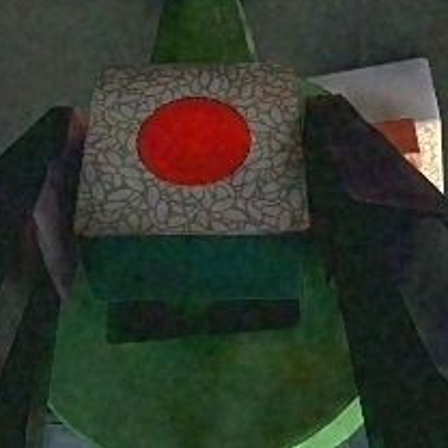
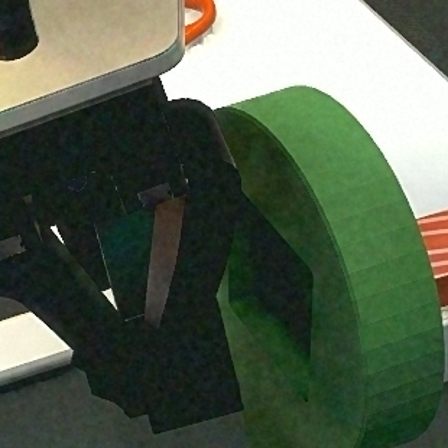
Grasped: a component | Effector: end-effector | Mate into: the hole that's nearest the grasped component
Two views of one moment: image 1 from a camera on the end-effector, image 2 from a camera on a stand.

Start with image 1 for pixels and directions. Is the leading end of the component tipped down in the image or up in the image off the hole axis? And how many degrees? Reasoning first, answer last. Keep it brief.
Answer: Leading end at [198, 210]
20 mm back along its center line: [193, 141]
If it were straight, that would be at [163, 161]
The difference has a component of 19.4 px up in the image
At about 5.4 px/mm, that's 19.4 / 5.4 = 3.6 mm
Its tail end leans asin(3.6 / 20) = 10° that way, so its leading end points down in the image
Answer: 10° down
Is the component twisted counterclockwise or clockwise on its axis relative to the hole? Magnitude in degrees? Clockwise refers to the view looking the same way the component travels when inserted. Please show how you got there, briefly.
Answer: Across its leading end, its midline runs from [100, 211] to [296, 209]
Matched to the hole, that would run from [100, 210] to [297, 209]
So it's rolled about 0°
Answer: 0°
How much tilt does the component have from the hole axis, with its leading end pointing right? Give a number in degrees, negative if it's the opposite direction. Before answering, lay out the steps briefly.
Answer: Leading end at [198, 210]
20 mm back along its center line: [193, 141]
If it were straight, that would be at [163, 161]
The difference has a component of 28.7 px right
At about 5.84 px/mm, that's 28.7 / 5.84 = 4.9 mm
Its tail end leans asin(4.9 / 20) = 14° that way, so its leading end points left
Answer: -14
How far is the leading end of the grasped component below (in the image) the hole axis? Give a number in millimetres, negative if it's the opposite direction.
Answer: -0.7
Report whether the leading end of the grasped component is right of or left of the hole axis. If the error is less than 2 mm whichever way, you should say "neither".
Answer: Right
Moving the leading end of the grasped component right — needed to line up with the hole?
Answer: No
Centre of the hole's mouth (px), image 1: [199, 239]
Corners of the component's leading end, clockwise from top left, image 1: [109, 135], [290, 133], [305, 300], [89, 302]
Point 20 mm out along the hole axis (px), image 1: [166, 197]
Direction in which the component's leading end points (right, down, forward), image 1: [0.03, 0.71, 0.71]
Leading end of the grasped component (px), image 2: [213, 299]
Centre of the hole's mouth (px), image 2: [268, 290]
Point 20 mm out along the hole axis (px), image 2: [185, 317]
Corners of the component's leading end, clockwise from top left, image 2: [181, 186], [217, 293], [246, 413], [210, 304]
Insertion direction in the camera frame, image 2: [0.92, -0.29, 0.25]
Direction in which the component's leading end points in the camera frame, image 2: [0.96, -0.27, -0.06]
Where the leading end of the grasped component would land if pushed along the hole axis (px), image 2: [261, 283]
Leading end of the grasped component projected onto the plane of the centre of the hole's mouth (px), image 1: [215, 233]
